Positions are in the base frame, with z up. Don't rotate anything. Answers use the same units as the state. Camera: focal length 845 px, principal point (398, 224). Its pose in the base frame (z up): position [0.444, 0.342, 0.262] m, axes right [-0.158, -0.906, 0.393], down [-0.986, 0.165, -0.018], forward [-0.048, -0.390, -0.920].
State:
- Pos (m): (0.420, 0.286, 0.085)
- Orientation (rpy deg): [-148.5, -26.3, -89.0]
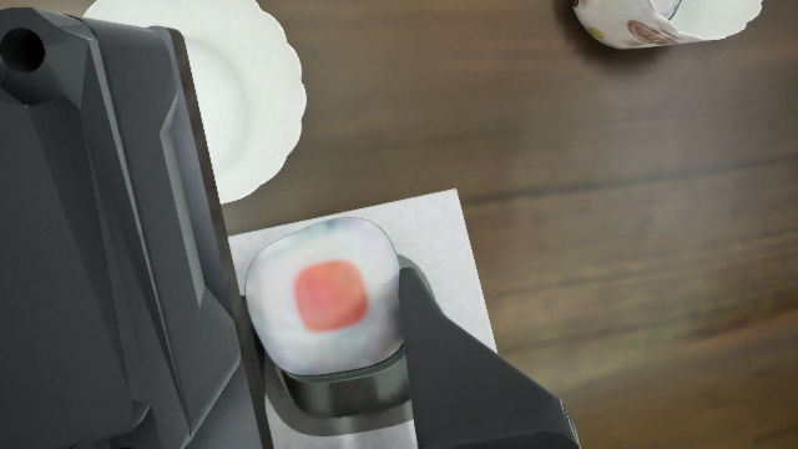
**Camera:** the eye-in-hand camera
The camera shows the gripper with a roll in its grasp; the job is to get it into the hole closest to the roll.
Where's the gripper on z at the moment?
0.085
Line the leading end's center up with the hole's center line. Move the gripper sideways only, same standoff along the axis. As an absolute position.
(0.419, 0.286, 0.086)
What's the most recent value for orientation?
[-148.5, -26.3, -89.0]
